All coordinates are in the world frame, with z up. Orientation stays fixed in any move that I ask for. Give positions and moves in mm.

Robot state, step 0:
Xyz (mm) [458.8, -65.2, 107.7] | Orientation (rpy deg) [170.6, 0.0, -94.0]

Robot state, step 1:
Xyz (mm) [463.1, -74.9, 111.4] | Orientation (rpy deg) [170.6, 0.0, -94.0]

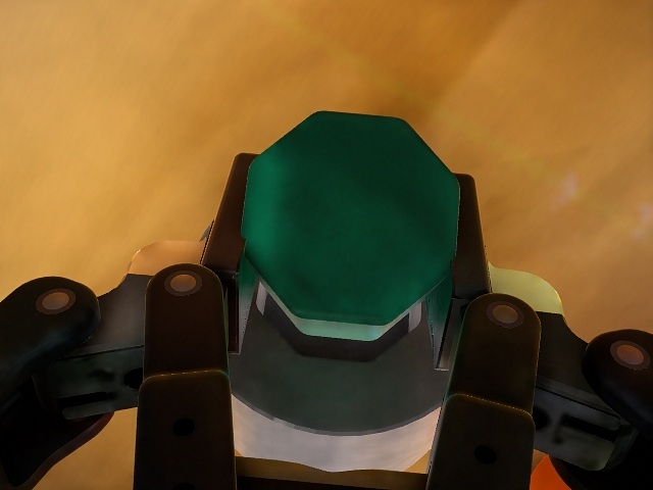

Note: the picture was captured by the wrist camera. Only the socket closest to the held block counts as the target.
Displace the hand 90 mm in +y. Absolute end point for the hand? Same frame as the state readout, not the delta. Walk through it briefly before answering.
Now at [463.1, -74.9, 111.4]
Move by [0.0, 90.0, 0.0]
x: 463.1 + 0.0 = 463.1
y: -74.9 + 90.0 = 15.1
z: 111.4 + 0.0 = 111.4
So: [463.1, 15.1, 111.4]
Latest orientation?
[170.6, 0.0, -94.0]
